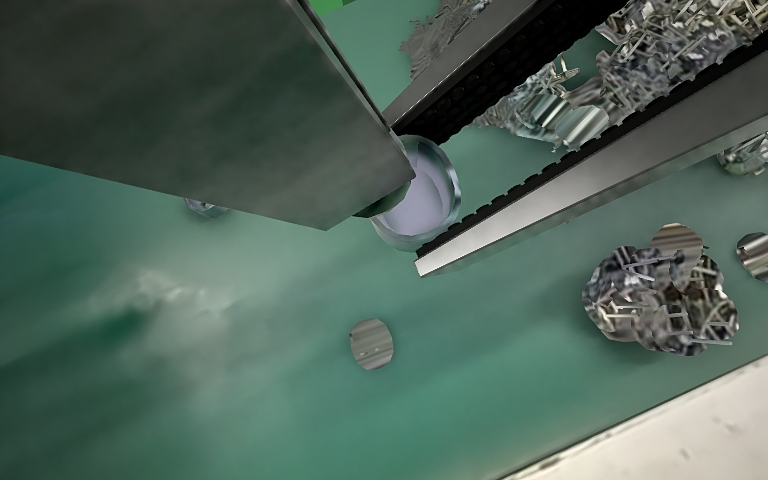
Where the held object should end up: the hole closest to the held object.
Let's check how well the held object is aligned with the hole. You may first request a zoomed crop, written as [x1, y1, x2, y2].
[200, 10, 500, 310]
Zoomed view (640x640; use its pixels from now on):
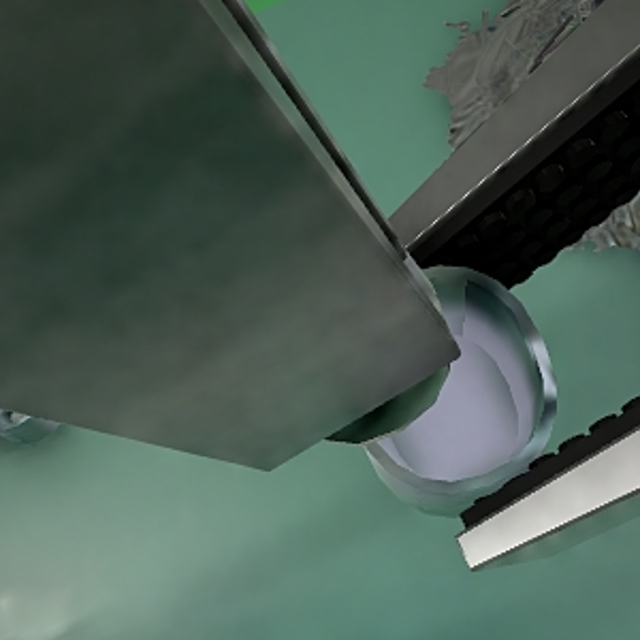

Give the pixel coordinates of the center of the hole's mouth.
(446, 375)

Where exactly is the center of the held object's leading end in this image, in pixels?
(352, 336)

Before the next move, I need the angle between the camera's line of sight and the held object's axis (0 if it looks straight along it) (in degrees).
27 degrees

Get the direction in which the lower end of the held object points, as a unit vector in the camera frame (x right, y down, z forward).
[0.29, 0.13, 0.95]

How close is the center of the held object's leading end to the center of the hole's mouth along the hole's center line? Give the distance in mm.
5.0 mm

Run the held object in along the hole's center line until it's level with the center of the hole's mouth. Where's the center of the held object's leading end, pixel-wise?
(358, 355)

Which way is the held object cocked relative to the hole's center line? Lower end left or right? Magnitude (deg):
Right, 13 degrees

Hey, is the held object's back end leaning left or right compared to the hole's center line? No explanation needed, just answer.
Left

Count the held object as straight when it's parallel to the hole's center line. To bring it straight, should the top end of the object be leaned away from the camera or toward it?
Lean it 5 degrees away from the camera.

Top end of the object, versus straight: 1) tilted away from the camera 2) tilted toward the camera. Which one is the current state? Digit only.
2

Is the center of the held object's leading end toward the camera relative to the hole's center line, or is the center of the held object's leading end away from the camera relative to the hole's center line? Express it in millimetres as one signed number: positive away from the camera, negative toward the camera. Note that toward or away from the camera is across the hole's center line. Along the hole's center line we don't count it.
4.6

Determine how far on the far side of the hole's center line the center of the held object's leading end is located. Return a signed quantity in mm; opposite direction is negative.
4.6
